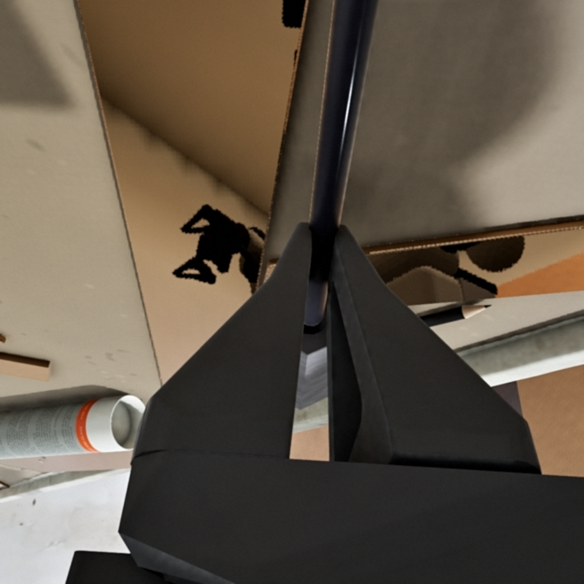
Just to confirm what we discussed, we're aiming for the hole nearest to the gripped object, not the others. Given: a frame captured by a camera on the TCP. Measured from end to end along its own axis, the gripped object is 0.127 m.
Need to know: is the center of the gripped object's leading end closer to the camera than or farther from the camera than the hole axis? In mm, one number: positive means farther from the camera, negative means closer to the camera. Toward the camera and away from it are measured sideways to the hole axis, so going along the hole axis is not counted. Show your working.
Leading end at (310, 318), hole at (309, 317)
Gap along the axis ≈ 3.7 mm
Pushed straight in, it lands at (309, 323)
Its miss has a component of 5.3 px closer to the camera
Scale that way ≈ 2.88 px/mm
Offset = 5.3 / 2.88 = 1.8 mm
So: -1.8
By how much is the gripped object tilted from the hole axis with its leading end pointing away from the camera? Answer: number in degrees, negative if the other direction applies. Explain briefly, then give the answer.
If it were straight, the gripped object would be seen about 26° from end-on
It's seen about 34° from end-on
Its back end leans 34 - 26 = 8° farther from the camera, so its leading end points closer to the camera
So: -8
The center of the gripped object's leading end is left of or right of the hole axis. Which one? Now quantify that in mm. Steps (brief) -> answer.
Leading end at (310, 318), hole at (309, 317)
Gap along the axis ≈ 3.7 mm
Pushed straight in, it lands at (309, 323)
Its miss has a component of 0.7 px right
Scale that way ≈ 3.21 px/mm
Offset = 0.7 / 3.21 = 0.2 mm
So: 0.2 mm right
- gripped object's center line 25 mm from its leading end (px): (318, 265)
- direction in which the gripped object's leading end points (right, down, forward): [-0.05, 0.60, 0.80]
